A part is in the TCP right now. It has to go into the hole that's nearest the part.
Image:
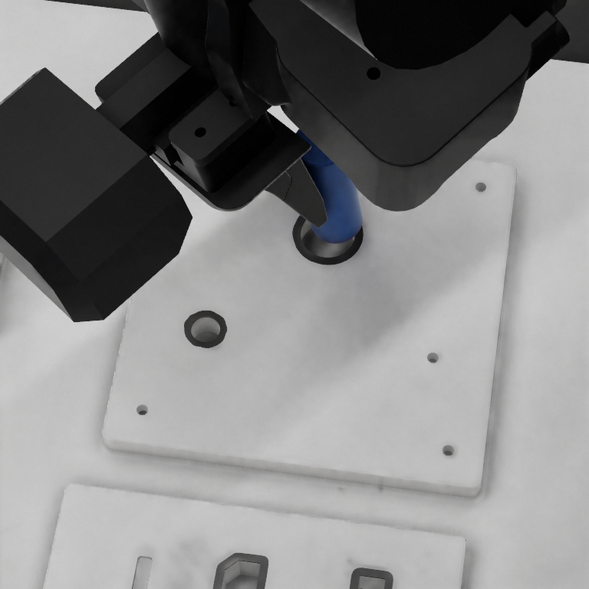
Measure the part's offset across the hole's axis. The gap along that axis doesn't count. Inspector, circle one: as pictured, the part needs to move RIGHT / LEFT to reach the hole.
Left

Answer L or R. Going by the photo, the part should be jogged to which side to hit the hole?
L

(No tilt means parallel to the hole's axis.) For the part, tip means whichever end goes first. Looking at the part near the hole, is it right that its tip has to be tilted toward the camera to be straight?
Yes

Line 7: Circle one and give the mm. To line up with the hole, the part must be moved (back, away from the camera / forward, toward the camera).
Forward, toward the camera, 3 mm

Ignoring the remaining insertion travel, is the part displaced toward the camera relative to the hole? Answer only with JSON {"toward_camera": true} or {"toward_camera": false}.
{"toward_camera": false}

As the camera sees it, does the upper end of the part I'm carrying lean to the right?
No

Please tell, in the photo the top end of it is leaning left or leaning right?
left
